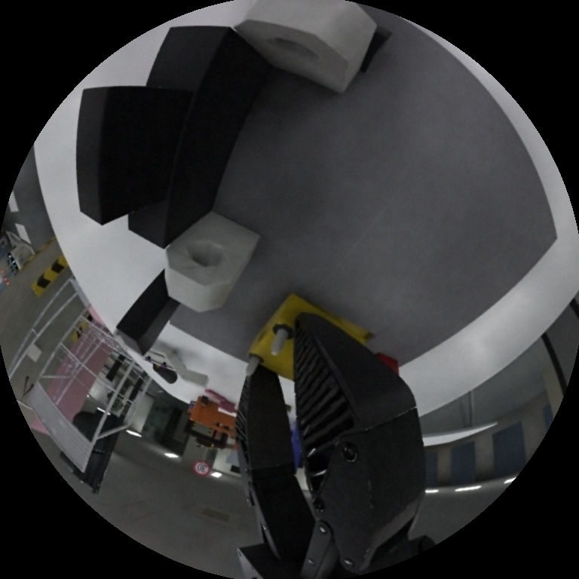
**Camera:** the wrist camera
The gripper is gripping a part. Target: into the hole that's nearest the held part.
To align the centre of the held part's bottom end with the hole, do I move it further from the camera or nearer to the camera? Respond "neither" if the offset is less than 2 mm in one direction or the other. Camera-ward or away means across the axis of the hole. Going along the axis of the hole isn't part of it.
further

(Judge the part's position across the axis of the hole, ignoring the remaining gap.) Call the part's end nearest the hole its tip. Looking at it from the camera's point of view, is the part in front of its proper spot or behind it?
front

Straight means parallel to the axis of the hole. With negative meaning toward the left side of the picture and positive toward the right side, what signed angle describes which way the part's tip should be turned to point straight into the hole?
-7°

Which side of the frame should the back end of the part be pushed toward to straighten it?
Right

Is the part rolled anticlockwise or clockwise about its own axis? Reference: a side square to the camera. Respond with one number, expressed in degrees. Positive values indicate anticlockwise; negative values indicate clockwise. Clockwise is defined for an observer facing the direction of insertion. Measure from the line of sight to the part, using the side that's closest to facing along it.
-22
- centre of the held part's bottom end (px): (307, 335)
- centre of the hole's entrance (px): (320, 339)
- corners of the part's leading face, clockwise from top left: (292, 291), (365, 337), (317, 365), (258, 332)
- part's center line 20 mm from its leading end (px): (297, 365)
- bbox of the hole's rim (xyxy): [270, 300, 376, 365]
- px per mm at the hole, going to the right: 1.6
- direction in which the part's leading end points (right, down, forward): [0.30, -0.62, 0.73]
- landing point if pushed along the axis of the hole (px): (308, 328)
